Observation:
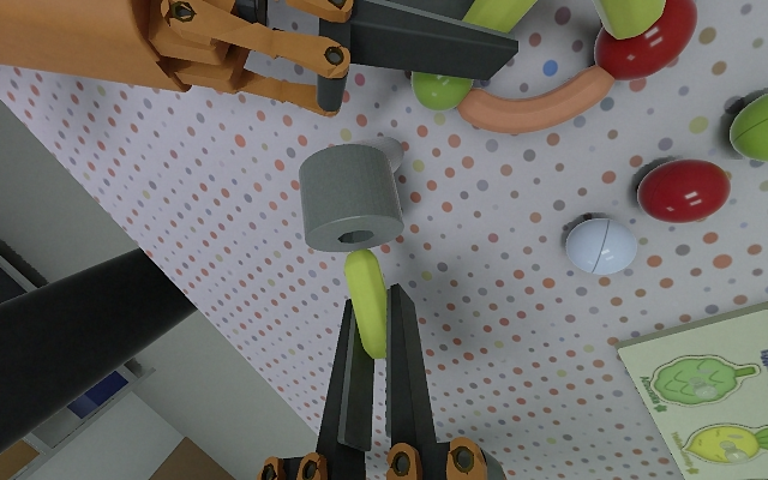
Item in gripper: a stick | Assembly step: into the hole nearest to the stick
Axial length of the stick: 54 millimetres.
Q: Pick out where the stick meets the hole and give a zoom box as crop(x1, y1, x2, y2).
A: crop(270, 170, 500, 400)
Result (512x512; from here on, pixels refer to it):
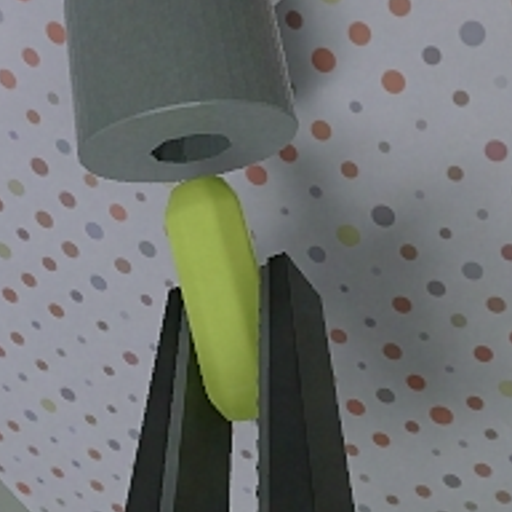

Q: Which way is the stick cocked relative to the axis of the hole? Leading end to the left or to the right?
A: left

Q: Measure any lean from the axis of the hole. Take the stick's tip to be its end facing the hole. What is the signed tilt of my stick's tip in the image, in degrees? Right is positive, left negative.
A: -5.5°

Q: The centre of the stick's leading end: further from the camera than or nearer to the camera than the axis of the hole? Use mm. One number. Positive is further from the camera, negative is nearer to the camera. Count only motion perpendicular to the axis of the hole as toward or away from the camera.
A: 1.8

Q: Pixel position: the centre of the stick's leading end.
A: (196, 182)

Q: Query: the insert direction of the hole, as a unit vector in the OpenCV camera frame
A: [-0.18, -0.94, 0.30]

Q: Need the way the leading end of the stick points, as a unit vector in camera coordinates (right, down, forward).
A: [-0.27, -0.93, 0.24]

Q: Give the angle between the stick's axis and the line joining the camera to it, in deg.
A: 77.3 degrees

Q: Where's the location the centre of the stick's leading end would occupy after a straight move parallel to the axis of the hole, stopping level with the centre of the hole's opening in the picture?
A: (191, 151)

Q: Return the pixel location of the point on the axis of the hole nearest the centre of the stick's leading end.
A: (196, 180)

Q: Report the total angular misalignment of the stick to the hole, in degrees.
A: 6.4 degrees
